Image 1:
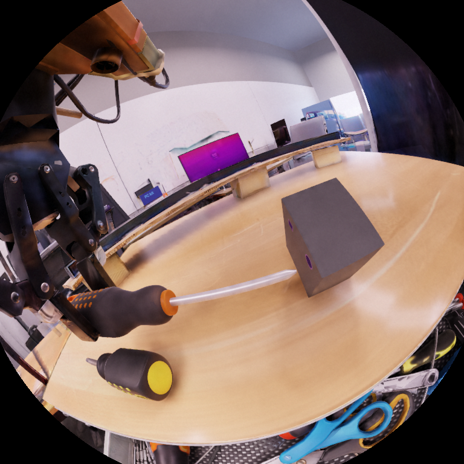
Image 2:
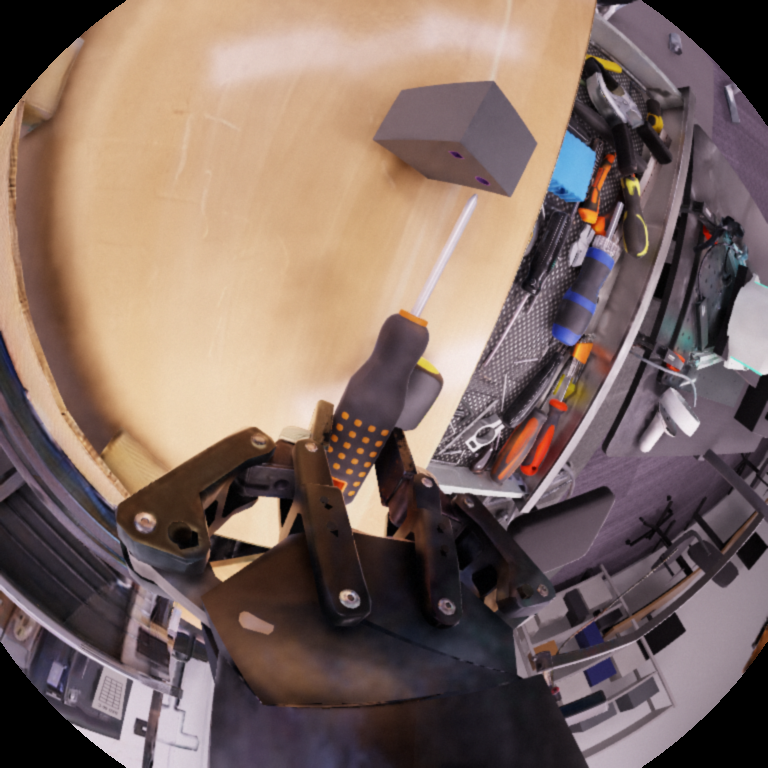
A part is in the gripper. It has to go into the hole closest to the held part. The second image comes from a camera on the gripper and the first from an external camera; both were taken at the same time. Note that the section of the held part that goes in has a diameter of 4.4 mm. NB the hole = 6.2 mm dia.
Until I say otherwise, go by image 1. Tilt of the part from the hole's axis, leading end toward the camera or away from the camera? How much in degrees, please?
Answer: 2 degrees away
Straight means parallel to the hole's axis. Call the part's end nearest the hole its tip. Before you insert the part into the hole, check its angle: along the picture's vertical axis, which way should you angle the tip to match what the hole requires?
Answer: Up
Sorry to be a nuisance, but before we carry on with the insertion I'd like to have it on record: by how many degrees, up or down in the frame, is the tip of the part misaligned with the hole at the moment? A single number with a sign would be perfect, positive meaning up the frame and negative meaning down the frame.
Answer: -4°
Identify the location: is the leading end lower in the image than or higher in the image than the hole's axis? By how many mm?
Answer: 1.6 mm lower
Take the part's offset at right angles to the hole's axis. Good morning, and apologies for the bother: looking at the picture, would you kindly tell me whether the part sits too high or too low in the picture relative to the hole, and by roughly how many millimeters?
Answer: Too low, by 1.6 mm
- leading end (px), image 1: (296, 271)
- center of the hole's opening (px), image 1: (308, 261)
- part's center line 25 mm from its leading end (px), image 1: (242, 287)
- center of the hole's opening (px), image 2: (482, 181)
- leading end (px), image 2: (476, 194)
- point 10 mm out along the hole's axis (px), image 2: (473, 199)
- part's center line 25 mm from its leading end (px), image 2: (452, 241)
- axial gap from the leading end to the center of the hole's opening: 6.7 mm
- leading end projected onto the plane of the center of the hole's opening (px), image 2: (482, 182)
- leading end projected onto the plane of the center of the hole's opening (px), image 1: (309, 265)
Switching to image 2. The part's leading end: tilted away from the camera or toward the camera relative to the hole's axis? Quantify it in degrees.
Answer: 5 degrees away
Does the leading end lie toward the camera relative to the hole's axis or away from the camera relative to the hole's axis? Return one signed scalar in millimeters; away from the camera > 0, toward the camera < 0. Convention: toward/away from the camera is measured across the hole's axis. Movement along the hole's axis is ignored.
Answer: 1.7
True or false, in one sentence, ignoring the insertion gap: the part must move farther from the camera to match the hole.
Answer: False, it must not move farther from the camera.
